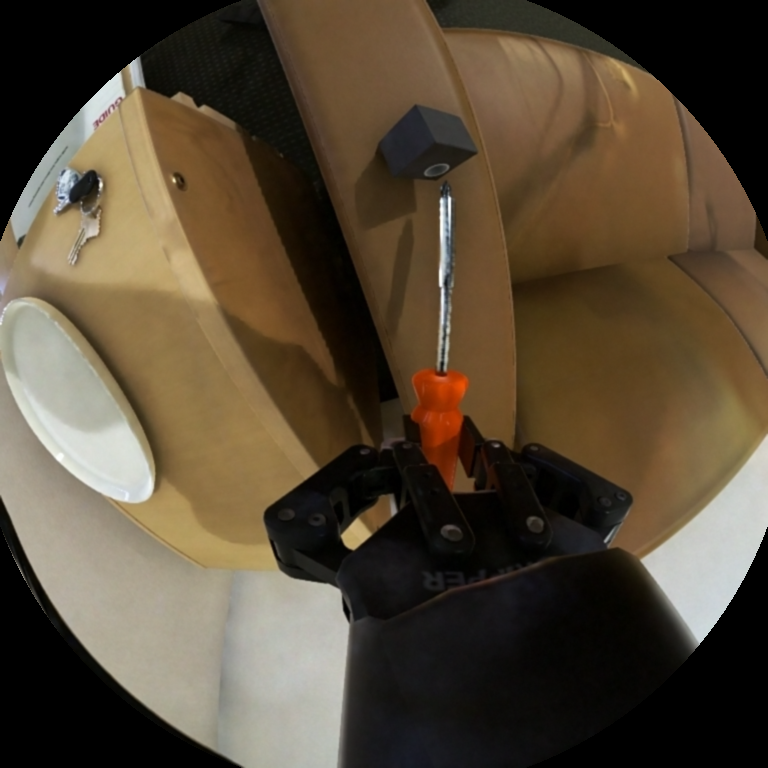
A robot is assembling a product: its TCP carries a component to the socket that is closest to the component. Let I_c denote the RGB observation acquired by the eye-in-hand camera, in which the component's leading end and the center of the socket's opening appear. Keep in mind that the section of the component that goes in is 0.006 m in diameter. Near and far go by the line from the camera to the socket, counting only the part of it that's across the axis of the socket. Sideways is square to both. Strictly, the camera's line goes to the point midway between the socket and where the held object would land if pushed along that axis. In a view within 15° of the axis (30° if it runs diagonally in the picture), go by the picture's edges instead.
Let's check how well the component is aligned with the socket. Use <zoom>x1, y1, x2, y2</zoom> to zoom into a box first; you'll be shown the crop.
<zoom>400, 140, 500, 240</zoom>
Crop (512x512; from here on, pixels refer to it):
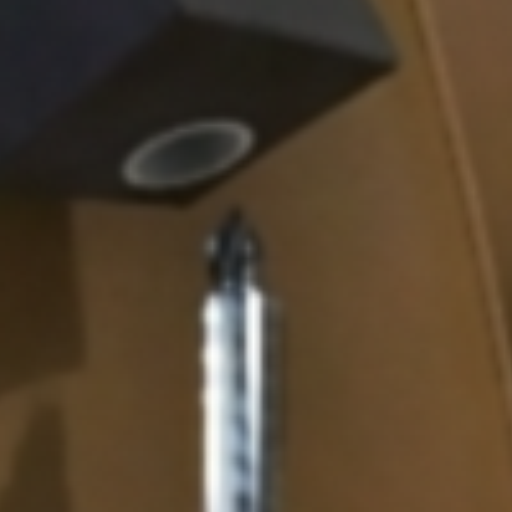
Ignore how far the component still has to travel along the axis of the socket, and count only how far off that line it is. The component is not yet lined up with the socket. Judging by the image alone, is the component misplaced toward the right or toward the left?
Toward the right
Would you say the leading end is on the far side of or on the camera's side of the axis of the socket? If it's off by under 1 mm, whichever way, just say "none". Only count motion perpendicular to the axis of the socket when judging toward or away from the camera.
Far side
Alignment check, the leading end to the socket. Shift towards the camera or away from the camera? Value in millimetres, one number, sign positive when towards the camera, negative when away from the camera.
+7
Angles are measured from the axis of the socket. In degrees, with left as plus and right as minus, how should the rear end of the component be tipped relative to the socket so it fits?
-20°
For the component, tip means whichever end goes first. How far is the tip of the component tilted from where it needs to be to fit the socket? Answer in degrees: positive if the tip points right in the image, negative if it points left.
+20°
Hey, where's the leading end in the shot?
(236, 207)
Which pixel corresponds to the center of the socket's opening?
(188, 155)
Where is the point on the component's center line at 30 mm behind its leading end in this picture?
(239, 481)
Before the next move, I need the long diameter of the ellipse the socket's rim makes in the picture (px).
111 px
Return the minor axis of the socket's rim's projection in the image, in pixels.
44 px
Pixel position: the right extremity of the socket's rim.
(241, 137)
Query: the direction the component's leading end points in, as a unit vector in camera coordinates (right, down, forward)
[0.01, -0.94, -0.33]
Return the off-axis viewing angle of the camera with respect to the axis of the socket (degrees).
66°
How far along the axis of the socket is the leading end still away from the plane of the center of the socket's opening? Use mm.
4 mm
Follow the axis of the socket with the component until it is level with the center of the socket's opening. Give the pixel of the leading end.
(221, 173)
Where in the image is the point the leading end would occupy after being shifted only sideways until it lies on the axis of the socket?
(204, 189)
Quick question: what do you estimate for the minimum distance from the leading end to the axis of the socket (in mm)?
8 mm
